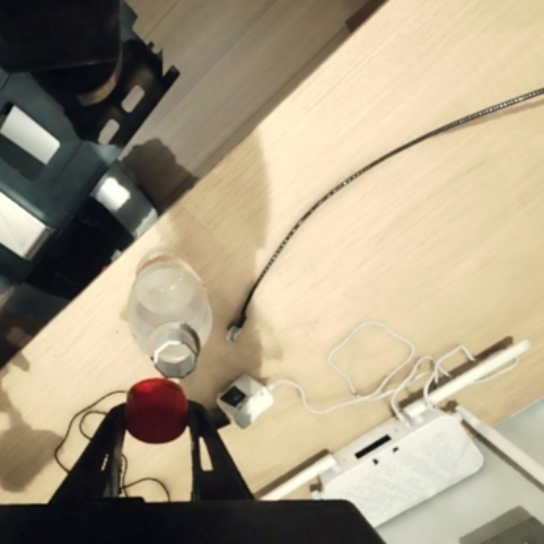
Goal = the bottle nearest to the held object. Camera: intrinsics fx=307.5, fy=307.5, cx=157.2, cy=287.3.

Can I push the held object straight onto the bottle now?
Not yet. Tilt the held object's rear end 13° to the near side, pivoting on its leading end. Move the held object 12.0 mm right and 9.5 mm to the near side. Then slide it straight on.
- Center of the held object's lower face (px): [156, 398]
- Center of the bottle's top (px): [175, 360]
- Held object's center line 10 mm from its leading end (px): [156, 415]
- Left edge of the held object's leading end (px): [126, 399]
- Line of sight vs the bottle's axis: 32°
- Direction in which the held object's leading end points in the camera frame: [-0.01, -0.52, 0.85]
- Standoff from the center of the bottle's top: 18.9 mm
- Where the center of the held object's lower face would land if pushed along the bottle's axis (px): [155, 376]
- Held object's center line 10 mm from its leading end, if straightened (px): [156, 411]
